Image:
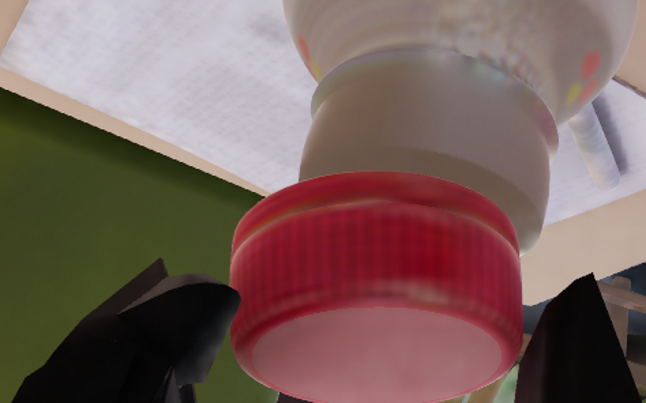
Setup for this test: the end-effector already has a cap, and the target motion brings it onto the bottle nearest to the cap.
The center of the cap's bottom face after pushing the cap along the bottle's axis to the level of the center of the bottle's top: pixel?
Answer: (383, 204)

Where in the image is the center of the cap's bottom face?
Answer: (374, 247)

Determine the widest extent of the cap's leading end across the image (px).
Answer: 283

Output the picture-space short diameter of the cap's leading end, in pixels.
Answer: 140

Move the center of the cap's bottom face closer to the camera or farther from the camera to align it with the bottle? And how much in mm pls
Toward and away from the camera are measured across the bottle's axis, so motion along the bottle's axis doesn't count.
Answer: 1.2 mm farther

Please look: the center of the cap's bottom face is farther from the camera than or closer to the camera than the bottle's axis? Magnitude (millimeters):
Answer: 1.2 mm closer

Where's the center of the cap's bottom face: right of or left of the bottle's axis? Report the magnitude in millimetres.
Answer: 5.3 mm left

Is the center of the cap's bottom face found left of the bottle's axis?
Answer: yes

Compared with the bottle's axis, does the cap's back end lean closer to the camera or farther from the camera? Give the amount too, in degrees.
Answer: 4 degrees closer

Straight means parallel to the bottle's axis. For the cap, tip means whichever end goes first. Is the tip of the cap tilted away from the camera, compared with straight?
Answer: Yes

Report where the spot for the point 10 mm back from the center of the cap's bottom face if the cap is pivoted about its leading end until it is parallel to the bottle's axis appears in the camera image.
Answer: (361, 310)

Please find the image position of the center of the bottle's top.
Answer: (416, 214)

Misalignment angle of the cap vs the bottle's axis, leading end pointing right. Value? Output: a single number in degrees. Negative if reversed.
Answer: -11

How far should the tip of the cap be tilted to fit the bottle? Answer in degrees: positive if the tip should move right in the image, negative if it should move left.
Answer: +11°

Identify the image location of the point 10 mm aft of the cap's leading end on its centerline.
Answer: (375, 310)
